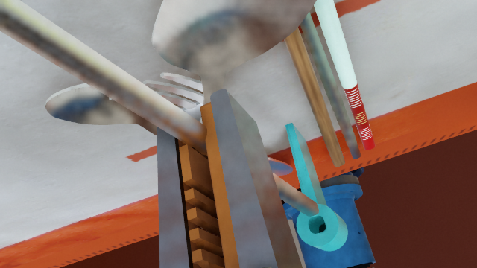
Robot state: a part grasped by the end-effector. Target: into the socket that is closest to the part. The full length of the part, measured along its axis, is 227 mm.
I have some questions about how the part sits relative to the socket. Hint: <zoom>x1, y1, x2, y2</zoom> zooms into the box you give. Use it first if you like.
<zoom>240, 160, 340, 260</zoom>
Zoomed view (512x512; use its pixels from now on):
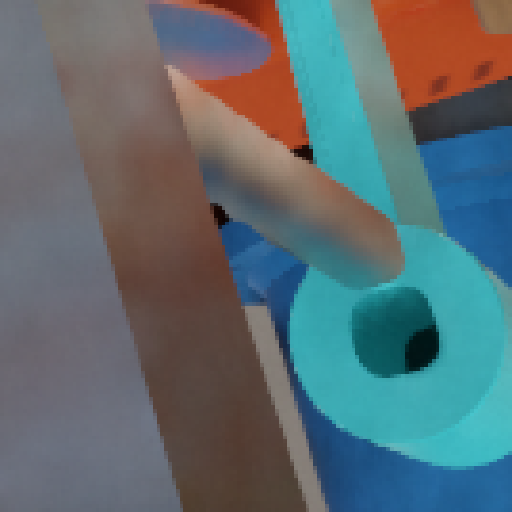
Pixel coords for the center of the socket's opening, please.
[394, 331]
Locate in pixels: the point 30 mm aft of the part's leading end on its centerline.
[254, 178]
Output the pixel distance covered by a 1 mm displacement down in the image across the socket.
12.1
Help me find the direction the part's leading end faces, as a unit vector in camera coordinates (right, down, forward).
[0.39, 0.31, 0.87]
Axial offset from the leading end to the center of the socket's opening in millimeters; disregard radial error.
Unclear from nearly end-on: about 17 to 38 mm. A side view would settle it.
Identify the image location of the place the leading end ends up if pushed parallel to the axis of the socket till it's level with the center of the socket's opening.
[424, 292]
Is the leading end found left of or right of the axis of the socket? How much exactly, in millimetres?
Right, 2.7 mm
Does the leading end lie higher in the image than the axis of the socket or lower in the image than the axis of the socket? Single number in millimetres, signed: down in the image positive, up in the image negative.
-3.1
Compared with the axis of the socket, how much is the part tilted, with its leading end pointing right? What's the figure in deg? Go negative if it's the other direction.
+2
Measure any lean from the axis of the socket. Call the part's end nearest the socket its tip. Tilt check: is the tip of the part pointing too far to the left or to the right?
right
